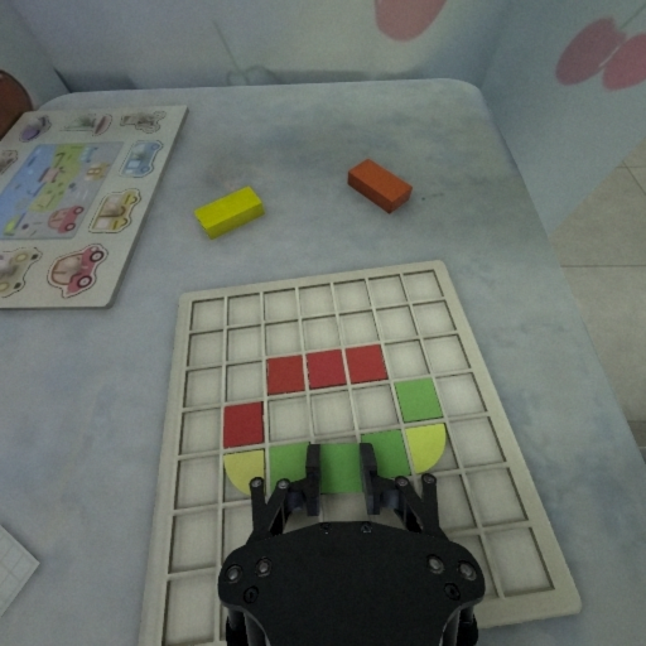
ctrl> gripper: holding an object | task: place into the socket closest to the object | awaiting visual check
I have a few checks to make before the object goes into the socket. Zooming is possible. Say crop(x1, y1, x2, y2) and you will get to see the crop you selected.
crop(270, 410, 400, 540)
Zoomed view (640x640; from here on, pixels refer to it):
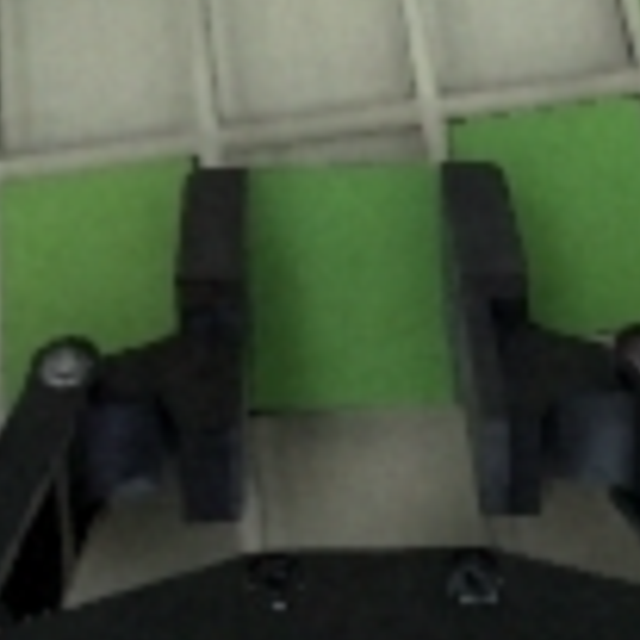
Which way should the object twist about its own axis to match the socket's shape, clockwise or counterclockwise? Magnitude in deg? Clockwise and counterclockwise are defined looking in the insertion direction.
Counterclockwise, 7°
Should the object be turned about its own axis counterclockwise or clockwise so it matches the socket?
Counterclockwise
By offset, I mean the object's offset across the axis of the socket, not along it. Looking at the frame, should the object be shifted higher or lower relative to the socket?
Higher
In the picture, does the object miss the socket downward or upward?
It misses downward in the picture.
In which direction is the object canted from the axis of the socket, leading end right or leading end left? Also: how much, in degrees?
Can't tell exactly from this view: somewhere between 35° left and 14° right. I'd look again from closer, or from another side.
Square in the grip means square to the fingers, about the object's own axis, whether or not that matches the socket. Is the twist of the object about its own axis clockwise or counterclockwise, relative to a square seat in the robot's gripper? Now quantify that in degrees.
0°
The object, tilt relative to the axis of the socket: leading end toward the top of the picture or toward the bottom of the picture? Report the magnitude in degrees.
Can't tell exactly from this view: somewhere between 10° up and 34° down. A closer look or another angle would help.
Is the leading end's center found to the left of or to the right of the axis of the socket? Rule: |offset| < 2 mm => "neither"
neither
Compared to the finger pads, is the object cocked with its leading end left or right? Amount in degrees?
Hard to tell from this view: probably between 25° left and 23° right. A closer look or another angle would help.
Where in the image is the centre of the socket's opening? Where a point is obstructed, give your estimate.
x=337, y=251
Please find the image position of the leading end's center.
x=345, y=279
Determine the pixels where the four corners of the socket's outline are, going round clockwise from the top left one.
x=220, y=151, x=423, y=122, x=463, y=358, x=245, y=389
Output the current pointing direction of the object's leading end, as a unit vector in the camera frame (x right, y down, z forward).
[0.03, 0.38, 0.92]
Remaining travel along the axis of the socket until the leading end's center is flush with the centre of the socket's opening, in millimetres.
Can't tell exactly when looking along the axis: roughly 0 to 7 mm. A side view would settle it.
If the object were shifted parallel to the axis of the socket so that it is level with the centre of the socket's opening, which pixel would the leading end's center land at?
x=345, y=278
